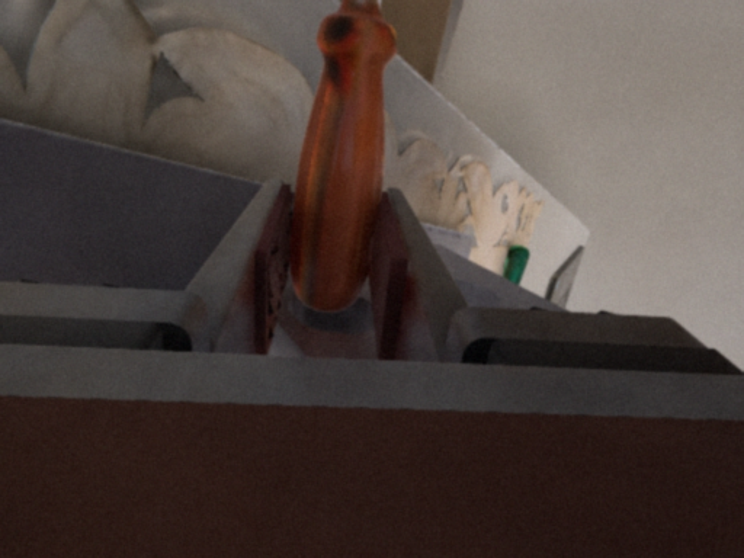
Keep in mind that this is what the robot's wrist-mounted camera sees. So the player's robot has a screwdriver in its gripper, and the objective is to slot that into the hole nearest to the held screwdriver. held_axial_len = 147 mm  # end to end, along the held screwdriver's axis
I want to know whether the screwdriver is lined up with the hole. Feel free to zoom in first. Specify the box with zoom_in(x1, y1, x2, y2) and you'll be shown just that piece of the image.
zoom_in(120, 60, 480, 420)
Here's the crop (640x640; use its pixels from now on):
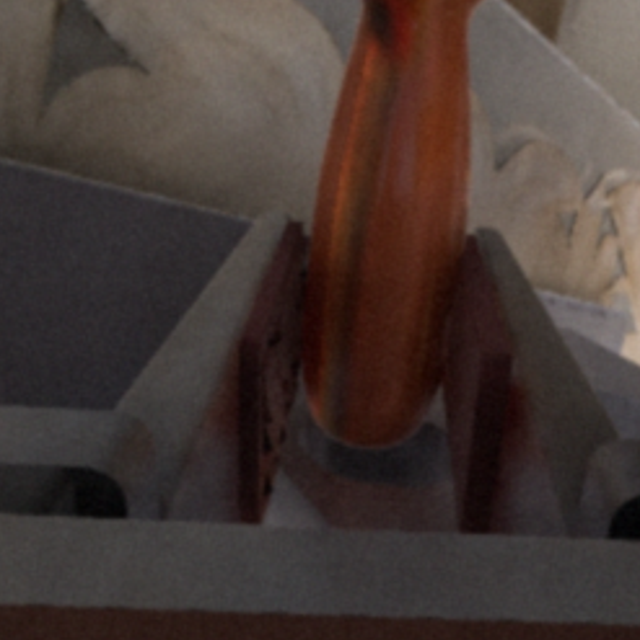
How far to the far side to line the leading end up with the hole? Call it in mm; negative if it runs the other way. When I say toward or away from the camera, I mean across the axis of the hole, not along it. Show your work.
Leading end at (364, 436), hole at (385, 445)
Gap along the axis ≈ 0.2 mm
Pushed straight in, it lands at (364, 437)
Its miss has a component of 5.1 px to the far side
Scale that way ≈ 3.02 px/mm
Offset = 5.1 / 3.02 = 1.7 mm
So: -1.7
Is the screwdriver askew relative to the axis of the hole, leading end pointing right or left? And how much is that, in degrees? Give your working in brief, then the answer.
Leading end at (364, 436)
50 mm back along its center line: (409, 67)
If it were straight, that would be at (414, 67)
The difference has a component of 4.3 px left
At about 8.34 px/mm, that's 4.3 / 8.34 = 0.5 mm
Its back end leans asin(0.5 / 50) = 1° that way, so its leading end points right
So: 1° right
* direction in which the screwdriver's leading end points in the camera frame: [-0.15, 0.91, 0.39]
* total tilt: 2°
